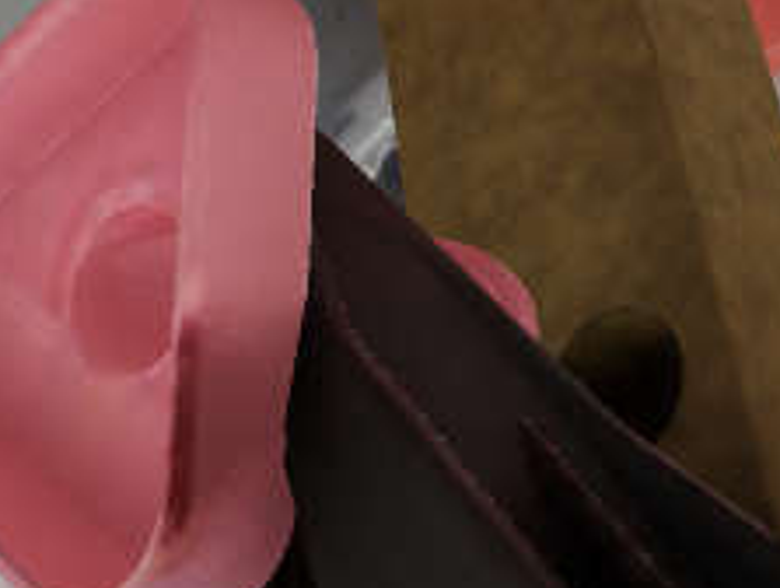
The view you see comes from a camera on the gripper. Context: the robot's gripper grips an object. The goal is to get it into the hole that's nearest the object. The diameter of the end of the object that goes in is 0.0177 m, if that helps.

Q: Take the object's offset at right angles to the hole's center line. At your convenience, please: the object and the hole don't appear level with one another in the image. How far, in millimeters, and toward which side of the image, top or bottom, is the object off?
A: Toward the bottom, 0.7 mm
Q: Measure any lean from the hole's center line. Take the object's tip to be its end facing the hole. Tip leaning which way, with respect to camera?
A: Away from the camera.
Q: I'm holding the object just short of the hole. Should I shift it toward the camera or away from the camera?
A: I should shift it away from the camera.
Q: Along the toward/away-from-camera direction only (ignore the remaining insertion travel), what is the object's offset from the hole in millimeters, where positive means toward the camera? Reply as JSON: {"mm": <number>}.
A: {"mm": 3.4}
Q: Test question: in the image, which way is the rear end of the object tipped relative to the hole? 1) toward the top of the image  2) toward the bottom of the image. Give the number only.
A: 2
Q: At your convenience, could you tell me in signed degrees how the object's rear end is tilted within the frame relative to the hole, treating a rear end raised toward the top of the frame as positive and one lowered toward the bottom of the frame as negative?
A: -8°
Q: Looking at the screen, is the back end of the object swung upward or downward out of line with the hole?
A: downward
